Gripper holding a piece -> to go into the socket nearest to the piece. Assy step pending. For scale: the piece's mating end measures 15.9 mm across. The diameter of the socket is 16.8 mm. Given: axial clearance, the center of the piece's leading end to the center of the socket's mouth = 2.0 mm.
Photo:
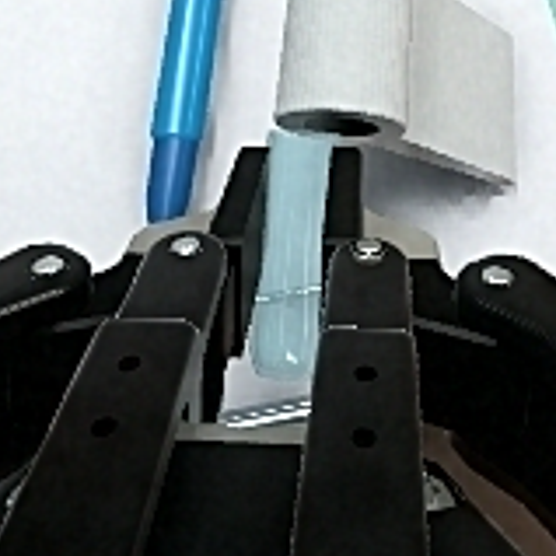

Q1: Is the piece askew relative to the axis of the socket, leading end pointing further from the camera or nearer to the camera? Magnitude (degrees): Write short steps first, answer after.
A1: If it were straight, the piece would be seen about 77° from end-on
It's seen about 85° from end-on
Its tail end leans 85 - 77 = 8° further from the camera, so its leading end points nearer to the camera
=> 8° nearer
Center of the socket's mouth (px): [340, 127]
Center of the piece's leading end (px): [305, 134]
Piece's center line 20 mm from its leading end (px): [298, 235]
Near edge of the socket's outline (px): [342, 117]
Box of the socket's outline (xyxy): [301, 116, 379, 136]
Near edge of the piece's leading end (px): [304, 130]
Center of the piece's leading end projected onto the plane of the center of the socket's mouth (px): [306, 124]
